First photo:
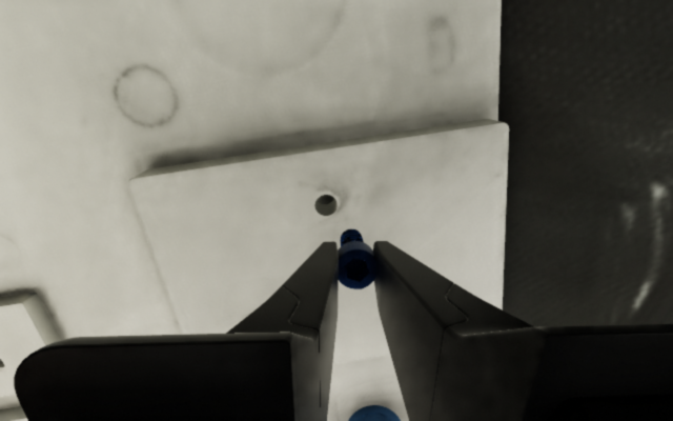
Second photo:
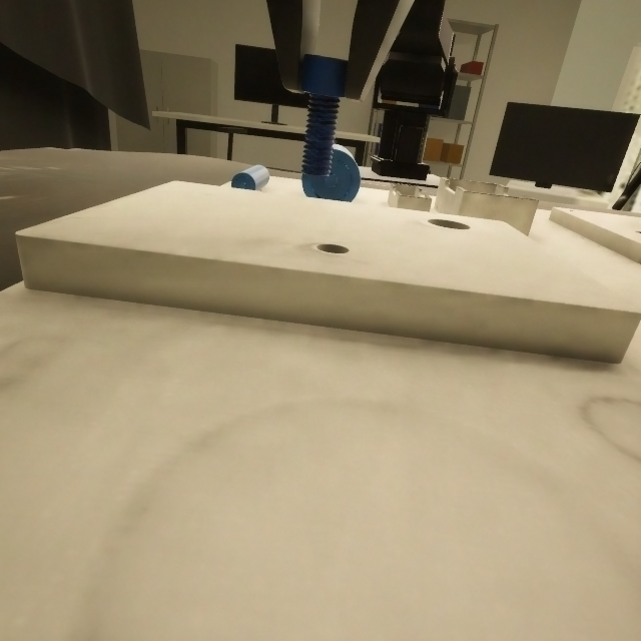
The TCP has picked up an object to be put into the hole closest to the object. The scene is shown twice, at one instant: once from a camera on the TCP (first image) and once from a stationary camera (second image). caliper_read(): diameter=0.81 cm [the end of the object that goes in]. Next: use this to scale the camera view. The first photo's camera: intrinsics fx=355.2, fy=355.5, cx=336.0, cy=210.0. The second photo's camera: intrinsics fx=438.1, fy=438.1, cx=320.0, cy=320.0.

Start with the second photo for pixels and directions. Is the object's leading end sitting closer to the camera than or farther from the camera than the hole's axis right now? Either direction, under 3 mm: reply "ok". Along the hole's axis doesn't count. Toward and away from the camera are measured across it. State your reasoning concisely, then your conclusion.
The second photo: leading end at (315, 173), hole at (332, 248)
The first photo: leading end at (351, 239), hole at (326, 205)
Let g be the gap along the axis, d the offset away from the second photo's camera, and s the offset to the right in the second photo
s ≈ -7.2 mm
In the second photo it looks 19.8 mm out along the axis: 0.97 g + 0.26 d + 0.01 s = 19.8
In the first photo it looks 13.4 mm out along the axis: 0.34 g + 0.94 d + 0.07 s = 13.4
Solving: g = 18.3 mm, d = 8.2 mm
Answer: Farther

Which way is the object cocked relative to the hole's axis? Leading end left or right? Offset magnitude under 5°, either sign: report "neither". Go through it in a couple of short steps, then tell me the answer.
Leading end at (315, 173)
20 mm back along its center line: (325, 93)
If it were straight, that would be at (323, 93)
The difference has a component of 1.9 px right
At about 3.89 px/mm, that's 1.9 / 3.89 = 0.5 mm
Its back end leans asin(0.5 / 20) = 1° that way, so its leading end points left
Answer: neither

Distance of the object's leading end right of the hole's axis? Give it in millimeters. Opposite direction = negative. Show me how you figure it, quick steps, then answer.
Leading end at (315, 173), hole at (332, 248)
Gap along the axis ≈ 18.3 mm
Pushed straight in, it lands at (308, 238)
Its miss has a component of 24.9 px left
Scale that way ≈ 3.47 px/mm
Offset = 24.9 / 3.47 = 7.2 mm
Answer: -7.2

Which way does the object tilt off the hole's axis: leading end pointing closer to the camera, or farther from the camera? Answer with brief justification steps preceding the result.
If it were straight, the object would be seen about 84° from end-on
It's seen about 77° from end-on
Its back end leans 84 - 77 = 7° closer to the camera, so its leading end points farther from the camera
Answer: Farther
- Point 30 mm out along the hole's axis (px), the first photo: (329, 236)
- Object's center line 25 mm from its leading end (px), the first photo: (356, 265)
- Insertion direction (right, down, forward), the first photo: [-0.07, -0.35, 0.93]
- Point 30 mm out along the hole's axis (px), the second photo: (347, 132)
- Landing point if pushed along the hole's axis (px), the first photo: (346, 220)
